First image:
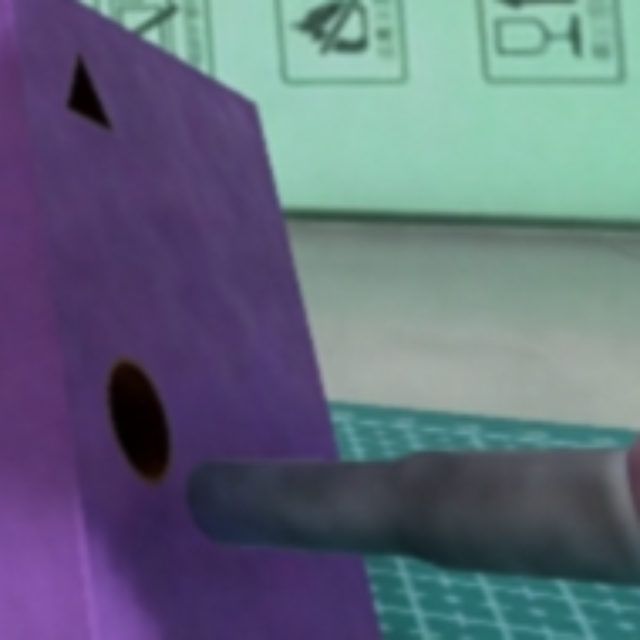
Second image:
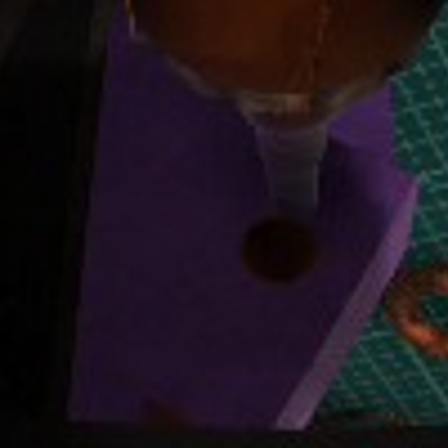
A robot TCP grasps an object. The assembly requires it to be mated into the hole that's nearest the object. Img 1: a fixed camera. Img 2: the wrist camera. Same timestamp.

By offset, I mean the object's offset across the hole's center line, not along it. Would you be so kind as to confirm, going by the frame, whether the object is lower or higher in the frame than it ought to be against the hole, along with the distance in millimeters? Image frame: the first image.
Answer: Lower, 6.4 mm

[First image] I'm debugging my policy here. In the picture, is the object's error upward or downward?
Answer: Downward

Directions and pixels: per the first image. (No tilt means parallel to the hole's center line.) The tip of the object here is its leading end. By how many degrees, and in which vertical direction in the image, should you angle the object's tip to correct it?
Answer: 2.6° down
